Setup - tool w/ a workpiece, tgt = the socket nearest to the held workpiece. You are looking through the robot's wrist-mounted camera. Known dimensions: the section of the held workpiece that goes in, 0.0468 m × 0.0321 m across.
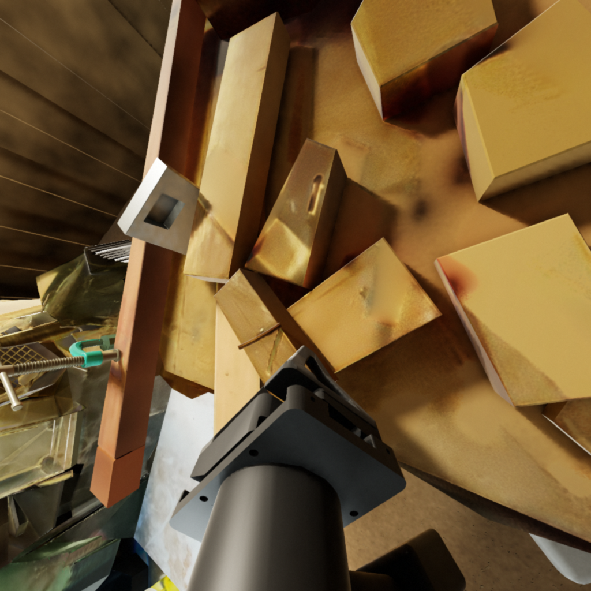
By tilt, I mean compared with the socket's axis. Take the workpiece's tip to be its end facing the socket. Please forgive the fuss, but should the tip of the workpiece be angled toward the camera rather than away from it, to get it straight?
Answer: Yes
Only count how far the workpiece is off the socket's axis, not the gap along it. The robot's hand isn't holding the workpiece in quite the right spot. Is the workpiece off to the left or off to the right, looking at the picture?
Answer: It's off to the right.
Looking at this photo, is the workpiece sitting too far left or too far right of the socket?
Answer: It's sitting too far right.
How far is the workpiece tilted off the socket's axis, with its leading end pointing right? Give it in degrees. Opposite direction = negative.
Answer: 8
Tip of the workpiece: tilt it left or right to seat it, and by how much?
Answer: Left by 8°
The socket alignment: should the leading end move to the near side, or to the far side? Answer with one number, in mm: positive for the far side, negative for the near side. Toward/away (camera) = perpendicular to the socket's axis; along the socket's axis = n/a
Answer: -9
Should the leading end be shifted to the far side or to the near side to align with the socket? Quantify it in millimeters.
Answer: 9 mm to the near side
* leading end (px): (237, 284)
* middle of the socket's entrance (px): (165, 212)
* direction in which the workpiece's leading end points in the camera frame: [-0.55, -0.72, 0.42]
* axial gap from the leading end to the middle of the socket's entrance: 152 mm
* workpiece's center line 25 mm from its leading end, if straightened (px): (250, 299)
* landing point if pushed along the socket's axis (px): (174, 214)
